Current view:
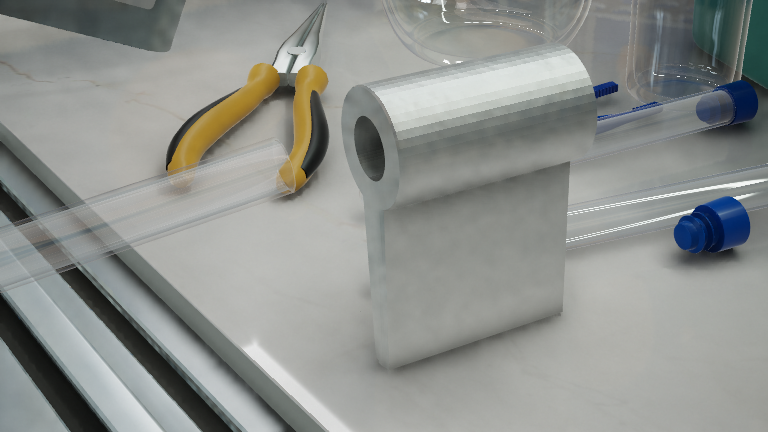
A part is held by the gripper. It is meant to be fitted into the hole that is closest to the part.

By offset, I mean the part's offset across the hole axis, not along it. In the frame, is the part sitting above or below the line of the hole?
Above
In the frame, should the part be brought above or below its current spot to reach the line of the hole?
Below
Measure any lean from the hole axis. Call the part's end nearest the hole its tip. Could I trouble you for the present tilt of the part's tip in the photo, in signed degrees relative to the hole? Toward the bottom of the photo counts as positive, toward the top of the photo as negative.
-5°
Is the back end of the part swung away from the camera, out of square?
Yes
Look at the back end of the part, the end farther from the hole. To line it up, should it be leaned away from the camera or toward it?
Toward it
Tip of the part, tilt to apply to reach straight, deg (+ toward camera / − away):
-4°
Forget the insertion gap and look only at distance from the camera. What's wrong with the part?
Too far from the camera.
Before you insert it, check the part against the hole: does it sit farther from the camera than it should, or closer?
Farther
